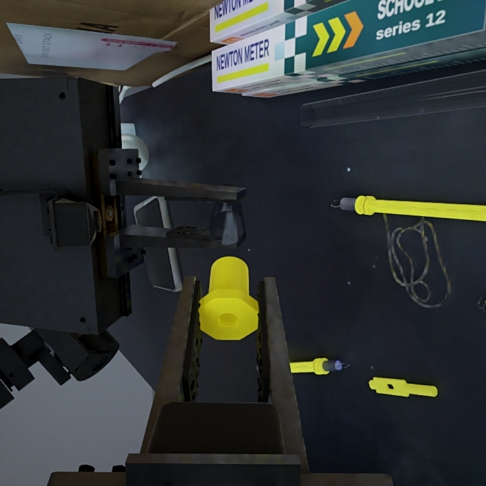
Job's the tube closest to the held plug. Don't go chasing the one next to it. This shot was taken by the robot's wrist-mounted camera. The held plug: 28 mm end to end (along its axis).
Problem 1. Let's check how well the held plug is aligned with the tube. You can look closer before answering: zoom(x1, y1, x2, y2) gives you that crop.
zoom(120, 150, 300, 330)
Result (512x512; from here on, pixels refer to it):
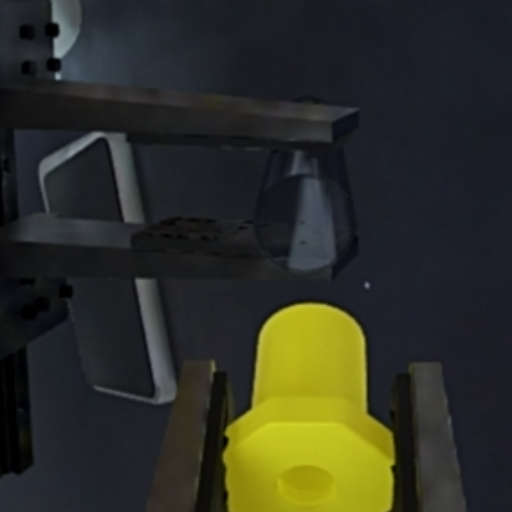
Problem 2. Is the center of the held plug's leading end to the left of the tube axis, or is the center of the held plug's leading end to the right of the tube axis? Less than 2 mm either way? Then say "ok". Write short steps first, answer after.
Leading end at (311, 342), tube at (304, 224)
Gap along the axis ≈ 38.2 mm
Pushed straight in, it lands at (312, 279)
Its miss has a component of 6.8 px to the right
Scale that way ≈ 5.47 px/mm
Offset = 6.8 / 5.47 = 1.2 mm
So: ok
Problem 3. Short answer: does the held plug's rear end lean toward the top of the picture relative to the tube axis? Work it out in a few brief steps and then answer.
Leading end at (311, 342)
20 mm back along its center line: (308, 439)
If it were straight, that would be at (311, 387)
The difference has a component of 56.4 px toward the bottom of the picture
At about 6.86 px/mm, that's 56.4 / 6.86 = 8.2 mm
Its rear end leans asin(8.2 / 20) = 24° that way, so its leading end points toward the top of the picture
So: no
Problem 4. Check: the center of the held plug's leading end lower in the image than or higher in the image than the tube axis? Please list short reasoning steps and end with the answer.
Leading end at (311, 342), tube at (304, 224)
Gap along the axis ≈ 38.2 mm
Pushed straight in, it lands at (312, 279)
Its miss has a component of 54.6 px toward the bottom of the picture
Scale that way ≈ 5.32 px/mm
Offset = 54.6 / 5.32 = 10.3 mm
So: lower
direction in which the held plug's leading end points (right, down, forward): [0.00, -0.62, 0.79]
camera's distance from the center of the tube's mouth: 21.1 cm
